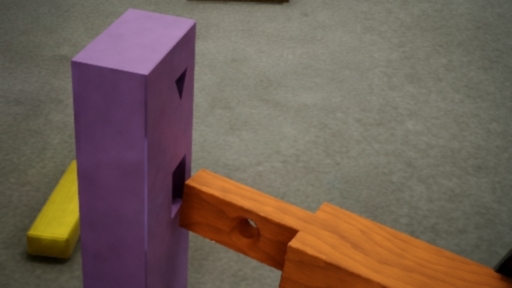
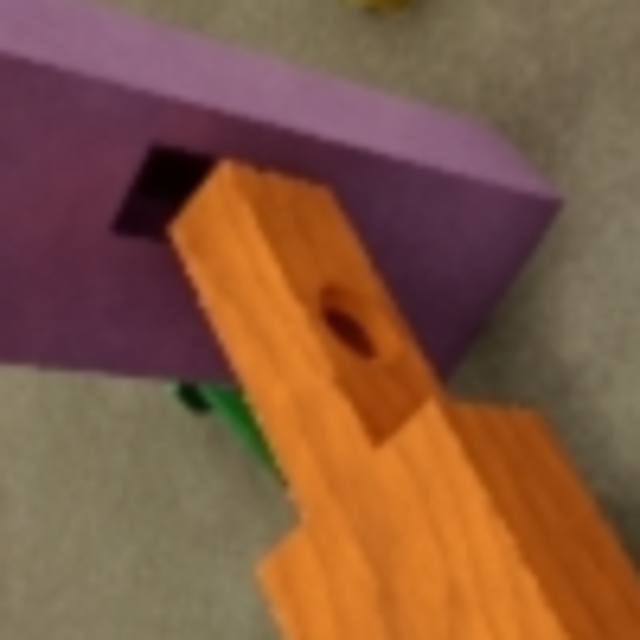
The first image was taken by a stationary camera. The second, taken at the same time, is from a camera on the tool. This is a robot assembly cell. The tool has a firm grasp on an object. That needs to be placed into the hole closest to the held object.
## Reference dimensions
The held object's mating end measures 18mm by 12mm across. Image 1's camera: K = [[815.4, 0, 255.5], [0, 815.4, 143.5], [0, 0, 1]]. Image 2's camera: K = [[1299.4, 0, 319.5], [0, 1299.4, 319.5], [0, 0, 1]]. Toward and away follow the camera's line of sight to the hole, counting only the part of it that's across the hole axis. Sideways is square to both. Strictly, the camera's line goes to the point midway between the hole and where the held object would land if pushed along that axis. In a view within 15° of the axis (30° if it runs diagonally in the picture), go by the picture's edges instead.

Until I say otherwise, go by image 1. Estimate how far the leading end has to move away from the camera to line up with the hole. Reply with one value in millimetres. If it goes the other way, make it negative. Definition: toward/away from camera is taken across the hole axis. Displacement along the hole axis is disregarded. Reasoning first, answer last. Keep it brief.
Image 1: leading end at (190, 197), hole at (178, 186)
Image 2: leading end at (249, 207), hole at (195, 201)
Let g be the gap along the axis, d the offset away from image 1's camera, and s the offset downward in image 1
s ≈ 2.7 mm
In image 1 it looks 4.6 mm out along the axis: 0.96 g + 0.27 d = 4.6
In image 2 it looks 5.1 mm across the axis (right is positive): 1.0 d - 0.02 s = 5.1
Solving: g = 3.3 mm, d = 5.2 mm
So: -5.2
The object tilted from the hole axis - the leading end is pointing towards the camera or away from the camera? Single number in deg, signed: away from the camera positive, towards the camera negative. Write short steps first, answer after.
If it were straight, the object would be seen about 75° from end-on
It's seen about 68° from end-on
Its tail end leans 75 - 68 = 7° towards the camera, so its leading end points away from the camera
So: 7
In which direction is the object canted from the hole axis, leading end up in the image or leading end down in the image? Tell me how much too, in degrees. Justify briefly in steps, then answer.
Leading end at (190, 197)
50 mm back along its center line: (323, 253)
If it were straight, that would be at (333, 229)
The difference has a component of 25.7 px down in the image
At about 3.09 px/mm, that's 25.7 / 3.09 = 8.3 mm
Its tail end leans asin(8.3 / 50) = 10° that way, so its leading end points up in the image
So: Up, 10°
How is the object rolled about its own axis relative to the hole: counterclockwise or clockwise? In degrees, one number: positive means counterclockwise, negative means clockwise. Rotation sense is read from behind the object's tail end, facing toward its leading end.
-4
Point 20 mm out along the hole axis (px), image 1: (235, 198)
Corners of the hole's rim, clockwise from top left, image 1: (185, 152), (184, 198), (171, 219), (172, 172)
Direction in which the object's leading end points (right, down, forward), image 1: [-0.88, -0.34, 0.32]
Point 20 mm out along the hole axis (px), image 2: (263, 299)
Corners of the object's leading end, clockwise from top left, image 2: (221, 158), (329, 187), (274, 250), (166, 227)
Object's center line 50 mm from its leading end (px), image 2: (427, 551)
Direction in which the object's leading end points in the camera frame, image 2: [-0.40, -0.76, 0.52]
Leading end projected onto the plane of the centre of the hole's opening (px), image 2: (238, 192)
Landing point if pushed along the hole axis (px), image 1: (181, 195)
